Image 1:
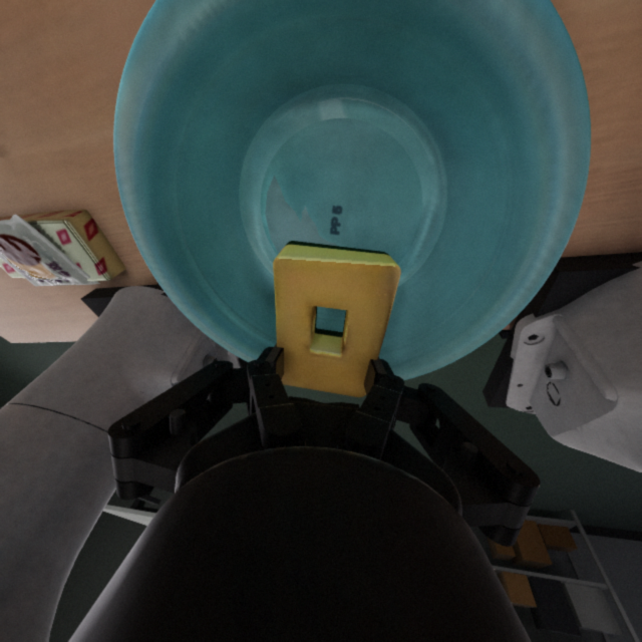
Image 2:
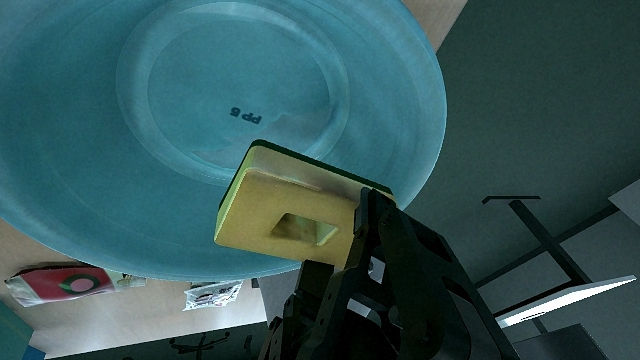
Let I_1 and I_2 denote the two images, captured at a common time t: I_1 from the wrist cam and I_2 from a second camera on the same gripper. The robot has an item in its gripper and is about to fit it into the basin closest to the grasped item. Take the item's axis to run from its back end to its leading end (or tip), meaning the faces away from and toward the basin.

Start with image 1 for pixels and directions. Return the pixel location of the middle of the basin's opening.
[326, 264]
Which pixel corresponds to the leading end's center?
[331, 314]
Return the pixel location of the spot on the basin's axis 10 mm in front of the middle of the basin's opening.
[323, 272]
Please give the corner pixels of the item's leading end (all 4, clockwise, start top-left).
[285, 239], [393, 251], [365, 370], [287, 359]
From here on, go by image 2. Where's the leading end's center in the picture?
[306, 197]
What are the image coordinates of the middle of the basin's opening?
[253, 185]
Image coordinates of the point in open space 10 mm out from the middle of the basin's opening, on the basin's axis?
[254, 197]
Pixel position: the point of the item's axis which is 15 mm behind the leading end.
[308, 215]
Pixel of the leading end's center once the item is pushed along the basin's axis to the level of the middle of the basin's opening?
[304, 188]
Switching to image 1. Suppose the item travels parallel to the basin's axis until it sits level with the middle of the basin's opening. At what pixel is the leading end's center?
[332, 307]
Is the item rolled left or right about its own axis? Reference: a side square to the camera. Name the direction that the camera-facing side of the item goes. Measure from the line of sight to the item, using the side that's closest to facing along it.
Left
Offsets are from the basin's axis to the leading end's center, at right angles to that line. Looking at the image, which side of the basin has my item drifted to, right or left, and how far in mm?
Right, 11.0 mm
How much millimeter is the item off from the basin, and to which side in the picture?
11.0 mm to the right
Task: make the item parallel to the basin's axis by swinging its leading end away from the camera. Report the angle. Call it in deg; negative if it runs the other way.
-8
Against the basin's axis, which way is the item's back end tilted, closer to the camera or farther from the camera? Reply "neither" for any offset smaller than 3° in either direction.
Closer
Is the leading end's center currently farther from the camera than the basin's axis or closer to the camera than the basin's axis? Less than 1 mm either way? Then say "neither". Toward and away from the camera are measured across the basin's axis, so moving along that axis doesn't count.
Farther
